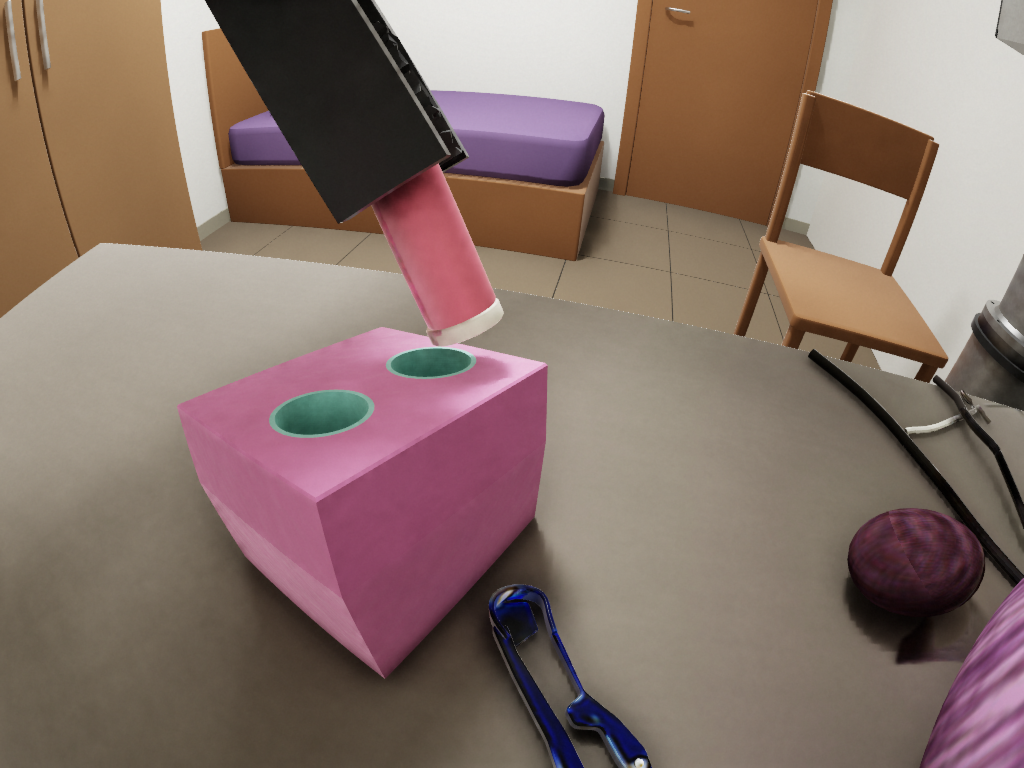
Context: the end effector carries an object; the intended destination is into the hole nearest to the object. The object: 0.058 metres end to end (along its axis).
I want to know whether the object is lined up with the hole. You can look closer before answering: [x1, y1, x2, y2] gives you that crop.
[320, 100, 630, 410]
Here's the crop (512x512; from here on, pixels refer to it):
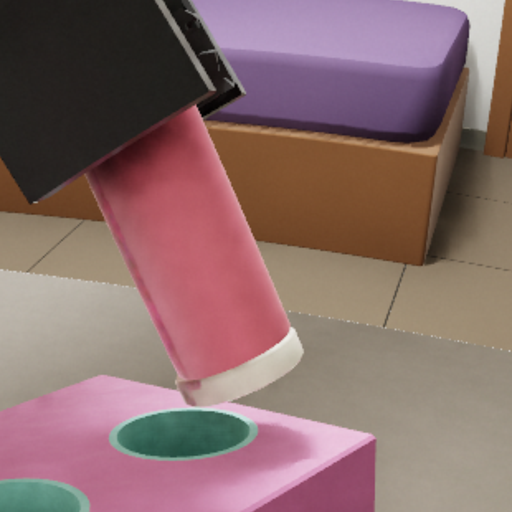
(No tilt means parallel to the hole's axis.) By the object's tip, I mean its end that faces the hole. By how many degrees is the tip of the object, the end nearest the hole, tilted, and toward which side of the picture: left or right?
21° to the right
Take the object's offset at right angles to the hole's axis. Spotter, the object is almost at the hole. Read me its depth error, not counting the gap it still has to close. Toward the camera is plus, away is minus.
+4.7 mm
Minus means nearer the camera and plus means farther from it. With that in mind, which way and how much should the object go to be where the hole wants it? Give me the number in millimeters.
+4.7 mm
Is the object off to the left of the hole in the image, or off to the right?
It's off to the right.
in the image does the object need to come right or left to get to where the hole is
left
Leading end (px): (244, 377)
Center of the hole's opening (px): (183, 432)
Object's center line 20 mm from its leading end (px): (193, 265)
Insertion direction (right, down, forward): [0.01, 0.92, 0.39]
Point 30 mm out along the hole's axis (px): (172, 256)
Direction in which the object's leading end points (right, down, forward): [0.37, 0.85, 0.38]
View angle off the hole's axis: 70°
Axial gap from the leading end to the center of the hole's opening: 10.5 mm
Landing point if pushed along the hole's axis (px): (246, 438)
